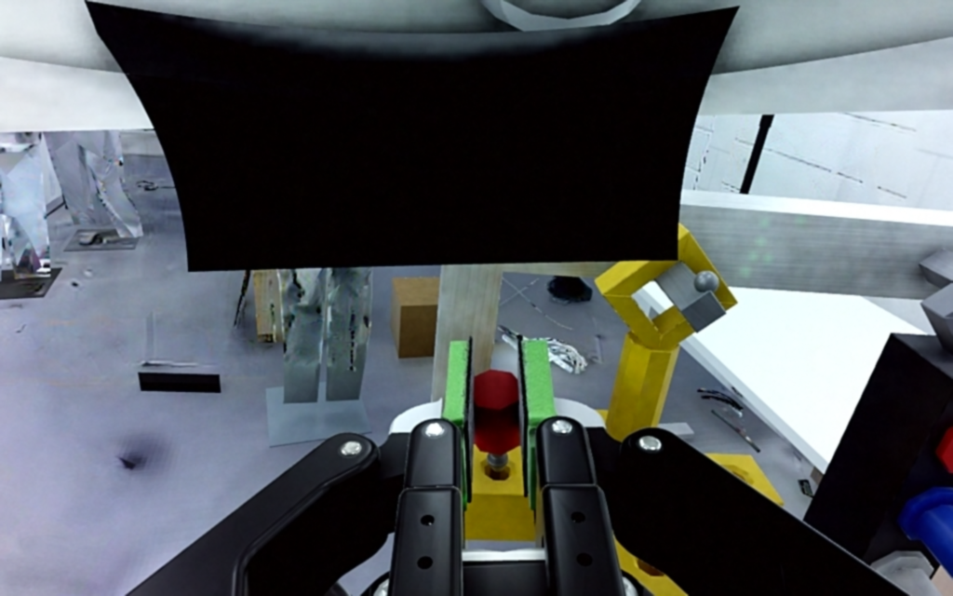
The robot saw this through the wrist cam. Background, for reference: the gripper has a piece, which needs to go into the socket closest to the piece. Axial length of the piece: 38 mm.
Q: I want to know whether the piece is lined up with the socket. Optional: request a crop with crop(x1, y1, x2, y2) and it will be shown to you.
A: crop(430, 390, 550, 510)
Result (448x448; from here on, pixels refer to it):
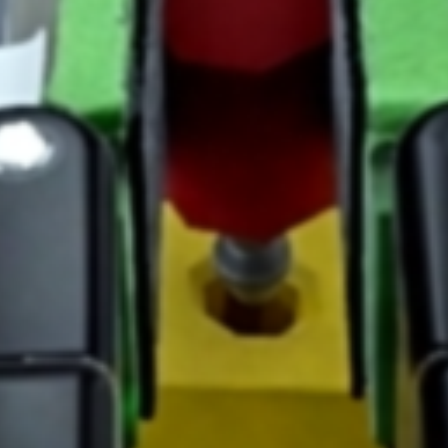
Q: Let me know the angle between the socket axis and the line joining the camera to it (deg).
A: 49°
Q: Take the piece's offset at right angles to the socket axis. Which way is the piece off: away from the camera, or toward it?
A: toward
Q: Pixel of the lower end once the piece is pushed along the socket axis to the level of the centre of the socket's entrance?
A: x=251, y=305
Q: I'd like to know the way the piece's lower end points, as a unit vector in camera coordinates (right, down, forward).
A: [0.05, 0.79, 0.61]
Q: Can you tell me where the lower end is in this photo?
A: x=253, y=288
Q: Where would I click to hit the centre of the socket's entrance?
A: x=254, y=289
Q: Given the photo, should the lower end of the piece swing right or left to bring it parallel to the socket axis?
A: left
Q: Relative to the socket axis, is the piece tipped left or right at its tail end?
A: left
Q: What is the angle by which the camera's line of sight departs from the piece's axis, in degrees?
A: 36°
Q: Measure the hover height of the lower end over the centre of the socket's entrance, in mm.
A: 2.0 mm
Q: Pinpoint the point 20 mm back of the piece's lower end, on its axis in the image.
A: x=248, y=141
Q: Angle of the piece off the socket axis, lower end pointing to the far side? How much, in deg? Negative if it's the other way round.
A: 13
